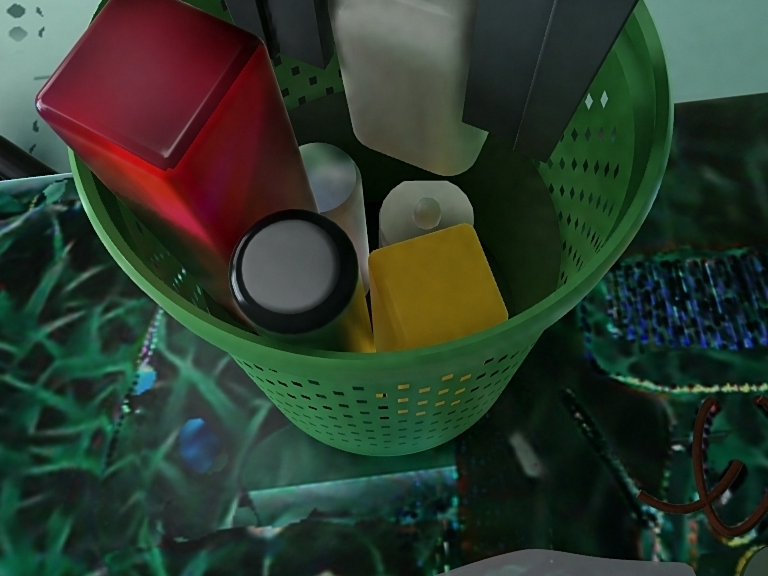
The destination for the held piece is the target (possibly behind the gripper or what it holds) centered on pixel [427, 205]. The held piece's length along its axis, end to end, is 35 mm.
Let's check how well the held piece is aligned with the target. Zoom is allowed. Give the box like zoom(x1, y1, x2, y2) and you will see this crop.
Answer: zoom(240, 0, 610, 370)
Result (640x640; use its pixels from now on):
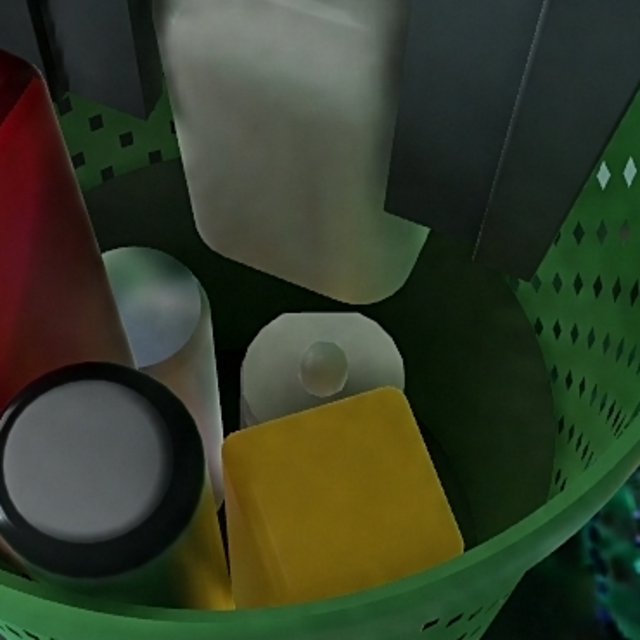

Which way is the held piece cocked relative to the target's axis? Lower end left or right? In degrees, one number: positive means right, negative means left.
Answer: 1.6

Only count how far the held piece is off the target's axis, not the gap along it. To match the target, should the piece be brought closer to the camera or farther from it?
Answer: Farther

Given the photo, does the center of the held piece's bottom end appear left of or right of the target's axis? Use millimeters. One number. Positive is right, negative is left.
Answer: -1

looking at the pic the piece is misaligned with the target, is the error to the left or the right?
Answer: to the left

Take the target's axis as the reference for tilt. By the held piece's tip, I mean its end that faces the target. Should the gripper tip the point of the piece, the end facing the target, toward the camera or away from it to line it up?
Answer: Toward the camera
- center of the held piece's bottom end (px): (324, 190)
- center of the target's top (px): (324, 354)
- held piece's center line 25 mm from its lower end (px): (324, 19)
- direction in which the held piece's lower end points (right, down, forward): [0.06, 0.28, 0.96]
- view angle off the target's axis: 27.1°
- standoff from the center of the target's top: 37 mm
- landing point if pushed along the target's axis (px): (313, 363)
